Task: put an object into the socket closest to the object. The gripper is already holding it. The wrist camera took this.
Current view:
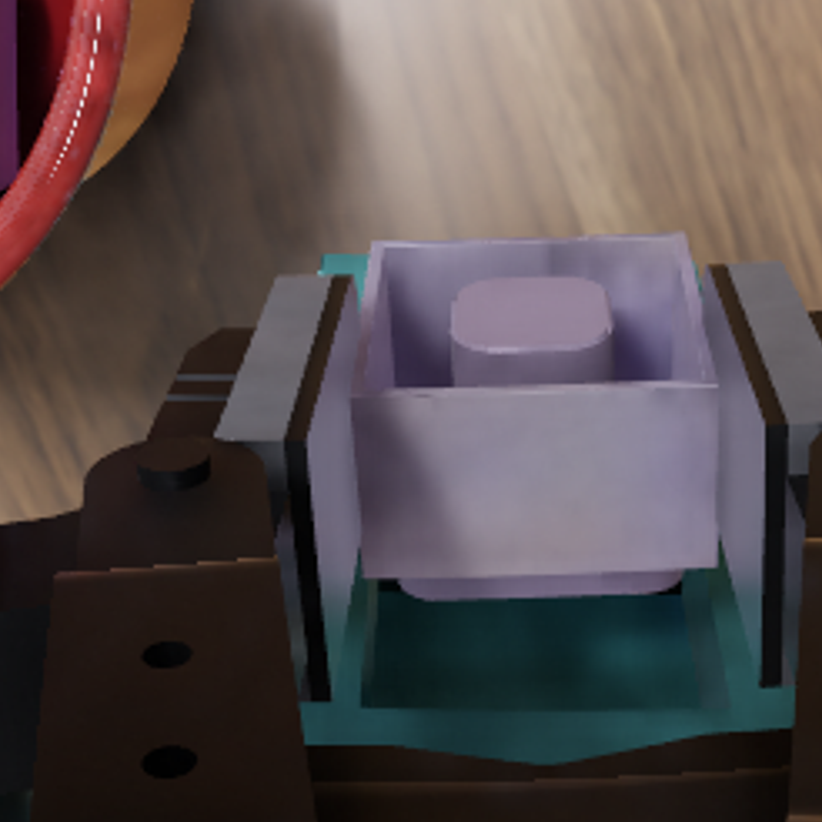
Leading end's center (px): x=539, y=520
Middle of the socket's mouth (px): x=539, y=596
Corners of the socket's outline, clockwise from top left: x=375, y=494, x=691, y=497, x=731, y=708, x=359, y=707
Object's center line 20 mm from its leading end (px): x=532, y=344
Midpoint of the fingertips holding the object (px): x=534, y=399
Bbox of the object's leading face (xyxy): [397, 445, 686, 603]
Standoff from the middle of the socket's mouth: 11.9 mm
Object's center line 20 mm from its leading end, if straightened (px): x=546, y=348
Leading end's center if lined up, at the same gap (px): x=543, y=504
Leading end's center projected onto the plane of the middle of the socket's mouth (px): x=535, y=611

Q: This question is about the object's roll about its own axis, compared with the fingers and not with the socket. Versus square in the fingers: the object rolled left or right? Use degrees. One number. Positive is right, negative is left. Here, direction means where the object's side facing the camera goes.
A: -0.2

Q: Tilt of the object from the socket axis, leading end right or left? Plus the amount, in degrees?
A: Right, 3.7°

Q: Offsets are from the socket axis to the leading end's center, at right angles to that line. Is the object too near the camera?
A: Yes

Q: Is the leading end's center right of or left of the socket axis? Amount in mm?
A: Left, 0.4 mm

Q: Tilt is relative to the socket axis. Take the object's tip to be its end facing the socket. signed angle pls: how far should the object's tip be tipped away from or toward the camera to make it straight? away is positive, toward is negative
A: +2.3°

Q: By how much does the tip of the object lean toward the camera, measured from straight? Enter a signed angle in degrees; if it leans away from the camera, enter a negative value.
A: 2.3°
